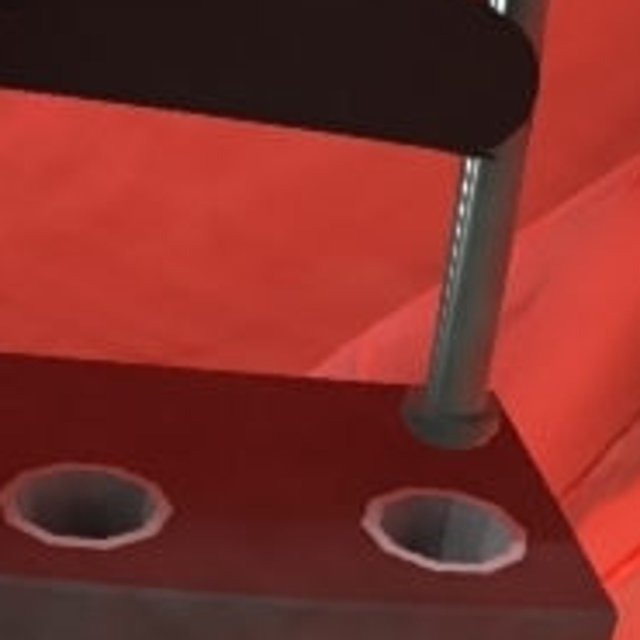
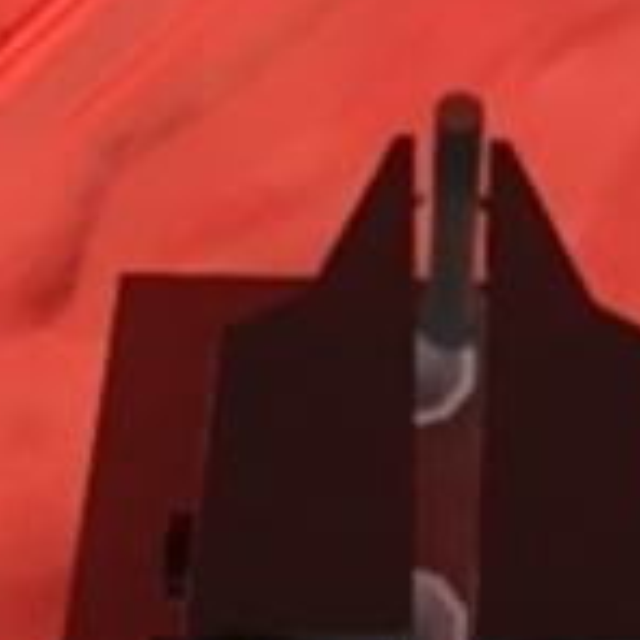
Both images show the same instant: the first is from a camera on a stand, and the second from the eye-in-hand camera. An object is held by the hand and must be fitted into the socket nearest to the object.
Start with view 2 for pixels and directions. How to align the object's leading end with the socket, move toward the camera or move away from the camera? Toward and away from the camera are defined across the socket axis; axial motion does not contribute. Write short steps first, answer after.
View 2: leading end at [449, 332], socket at [407, 368]
View 1: leading end at [447, 436], socket at [445, 527]
Let g be the gap along the axis, d the offset away from view 2's camera, and s the offset to the right in view 2
s ≈ 3.5 mm
In view 2 it looks 2.9 mm out along the axis: 0.56 g + 0.83 d - 0.01 s = 2.9
In view 1 it looks 5.6 mm out along the axis: 0.88 g + 0.14 d - 0.45 s = 5.6
Solving: g = 8.5 mm, d = -2.2 mm
Final answer: Away

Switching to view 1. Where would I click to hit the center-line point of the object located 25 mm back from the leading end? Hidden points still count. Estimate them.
[510, 38]

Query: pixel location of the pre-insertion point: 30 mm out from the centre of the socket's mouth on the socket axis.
[520, 92]

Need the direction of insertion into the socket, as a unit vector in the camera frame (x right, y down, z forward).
[-0.08, 0.95, 0.31]

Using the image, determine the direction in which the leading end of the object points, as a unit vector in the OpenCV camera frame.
[-0.08, 0.94, 0.33]

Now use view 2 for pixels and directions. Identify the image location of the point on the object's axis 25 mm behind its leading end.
[457, 142]

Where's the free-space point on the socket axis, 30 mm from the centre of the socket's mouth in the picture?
[408, 148]

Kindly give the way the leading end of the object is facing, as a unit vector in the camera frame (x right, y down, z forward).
[-0.07, 0.73, 0.68]

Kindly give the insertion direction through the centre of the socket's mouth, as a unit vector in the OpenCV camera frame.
[-0.06, 0.73, 0.68]

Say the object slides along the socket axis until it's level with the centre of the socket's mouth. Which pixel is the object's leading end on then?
[448, 389]

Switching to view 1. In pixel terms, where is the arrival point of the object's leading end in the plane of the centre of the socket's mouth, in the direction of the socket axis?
[424, 553]

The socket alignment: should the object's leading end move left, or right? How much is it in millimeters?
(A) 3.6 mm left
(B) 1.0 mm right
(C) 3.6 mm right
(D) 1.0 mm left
B

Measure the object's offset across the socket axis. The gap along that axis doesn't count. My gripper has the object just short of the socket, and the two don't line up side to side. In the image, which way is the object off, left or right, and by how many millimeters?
Left, 1.0 mm
